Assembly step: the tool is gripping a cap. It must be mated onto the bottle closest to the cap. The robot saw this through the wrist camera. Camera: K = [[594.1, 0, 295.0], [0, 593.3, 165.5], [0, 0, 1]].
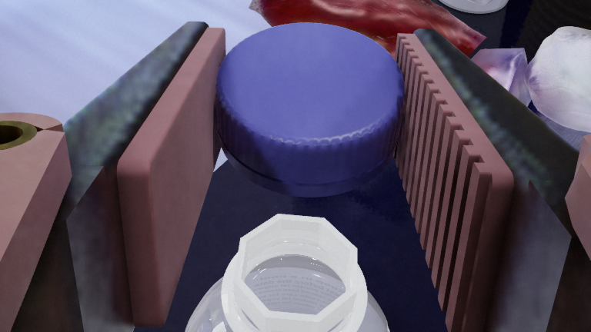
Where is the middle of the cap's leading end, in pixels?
[308, 127]
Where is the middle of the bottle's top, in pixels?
[296, 264]
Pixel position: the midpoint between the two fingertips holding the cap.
[308, 84]
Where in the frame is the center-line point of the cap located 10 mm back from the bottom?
[310, 83]
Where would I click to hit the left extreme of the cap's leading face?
[219, 121]
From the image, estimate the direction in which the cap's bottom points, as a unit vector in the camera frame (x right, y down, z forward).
[-0.02, 0.66, 0.75]
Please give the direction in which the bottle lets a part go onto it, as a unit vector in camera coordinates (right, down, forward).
[-0.05, 0.66, 0.75]
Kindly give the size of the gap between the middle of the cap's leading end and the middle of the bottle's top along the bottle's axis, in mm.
28.8 mm
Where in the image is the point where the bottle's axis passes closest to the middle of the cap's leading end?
[305, 171]
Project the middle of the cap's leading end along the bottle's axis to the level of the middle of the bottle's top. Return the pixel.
[299, 222]
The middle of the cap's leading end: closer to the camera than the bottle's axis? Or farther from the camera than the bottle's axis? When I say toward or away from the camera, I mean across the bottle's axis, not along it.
Farther
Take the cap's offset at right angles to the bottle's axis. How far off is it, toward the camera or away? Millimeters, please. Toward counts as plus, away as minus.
-10.2 mm
